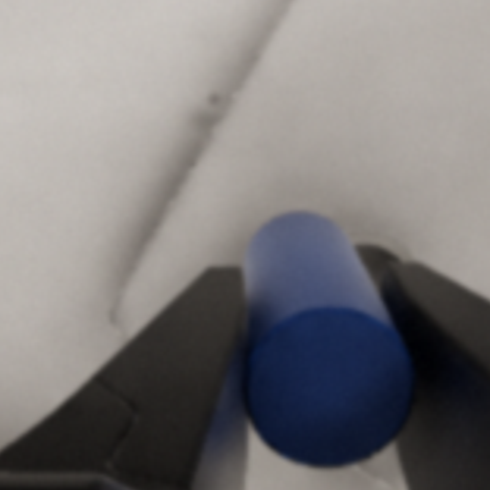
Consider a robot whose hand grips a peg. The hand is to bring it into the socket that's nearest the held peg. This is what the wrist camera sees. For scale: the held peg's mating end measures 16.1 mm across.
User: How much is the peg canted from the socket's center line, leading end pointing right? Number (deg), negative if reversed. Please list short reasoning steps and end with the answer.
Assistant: Leading end at [300, 266]
30 mm back along its center line: [316, 329]
If it were straight, that would be at [291, 238]
The difference has a component of 23.8 px right
At about 9.01 px/mm, that's 23.8 / 9.01 = 2.6 mm
Its rear end leans asin(2.6 / 30) = 5° that way, so its leading end points left
Answer: -5
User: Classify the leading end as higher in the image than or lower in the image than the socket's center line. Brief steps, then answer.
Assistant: Leading end at [300, 266], socket at [365, 288]
Gap along the axis ≈ 7.3 mm
Pushed straight in, it lands at [301, 271]
Its miss has a component of 17.9 px toward the top of the picture
Scale that way ≈ 6.72 px/mm
Offset = 17.9 / 6.72 = 2.7 mm
Answer: higher
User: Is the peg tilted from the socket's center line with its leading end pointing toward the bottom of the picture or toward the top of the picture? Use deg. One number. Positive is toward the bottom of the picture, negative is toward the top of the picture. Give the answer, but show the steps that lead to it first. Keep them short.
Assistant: Leading end at [300, 266]
30 mm back along its center line: [316, 329]
If it were straight, that would be at [291, 238]
The difference has a component of 90.0 px toward the bottom of the picture
At about 8.98 px/mm, that's 90.0 / 8.98 = 10.0 mm
Its rear end leans asin(10.0 / 30) = 19° that way, so its leading end points toward the top of the picture
Answer: -19
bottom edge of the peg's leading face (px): [299, 321]
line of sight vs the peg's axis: 14°
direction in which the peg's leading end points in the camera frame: [0.00, -0.20, 0.98]
